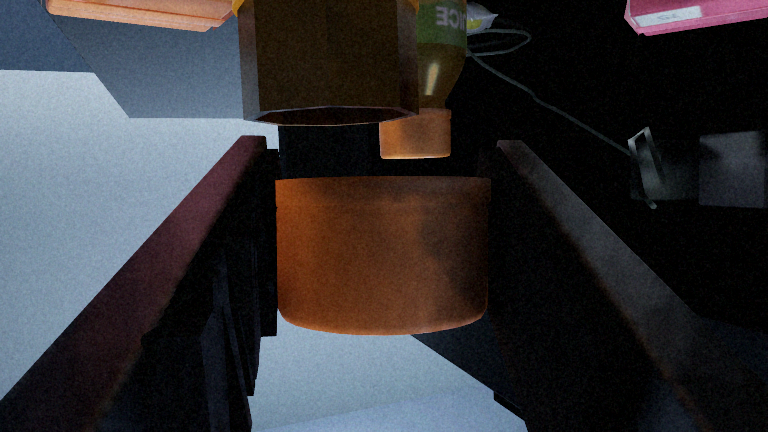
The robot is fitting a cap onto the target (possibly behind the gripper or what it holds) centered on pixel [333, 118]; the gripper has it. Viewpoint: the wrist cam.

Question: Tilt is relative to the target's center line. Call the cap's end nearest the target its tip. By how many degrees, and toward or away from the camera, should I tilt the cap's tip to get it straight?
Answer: 3.2 degrees, toward the camera.
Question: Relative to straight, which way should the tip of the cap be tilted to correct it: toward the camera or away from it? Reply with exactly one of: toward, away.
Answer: toward
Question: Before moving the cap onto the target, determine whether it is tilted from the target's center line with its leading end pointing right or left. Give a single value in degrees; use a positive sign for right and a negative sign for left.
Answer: 1.4
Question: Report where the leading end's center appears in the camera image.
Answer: [381, 181]
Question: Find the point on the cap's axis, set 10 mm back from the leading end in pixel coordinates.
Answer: [382, 250]
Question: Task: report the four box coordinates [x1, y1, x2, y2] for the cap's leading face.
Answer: [271, 175, 489, 184]
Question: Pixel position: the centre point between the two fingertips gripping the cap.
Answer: [381, 199]
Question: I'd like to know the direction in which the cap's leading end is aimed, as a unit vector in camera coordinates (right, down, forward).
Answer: [-0.01, -1.00, -0.03]
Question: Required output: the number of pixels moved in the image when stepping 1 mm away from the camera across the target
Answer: 0.8
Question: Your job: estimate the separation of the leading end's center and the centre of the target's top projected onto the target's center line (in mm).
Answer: 9
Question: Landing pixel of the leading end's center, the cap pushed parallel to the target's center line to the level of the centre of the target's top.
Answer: [379, 114]
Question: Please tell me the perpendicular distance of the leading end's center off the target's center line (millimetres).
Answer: 7
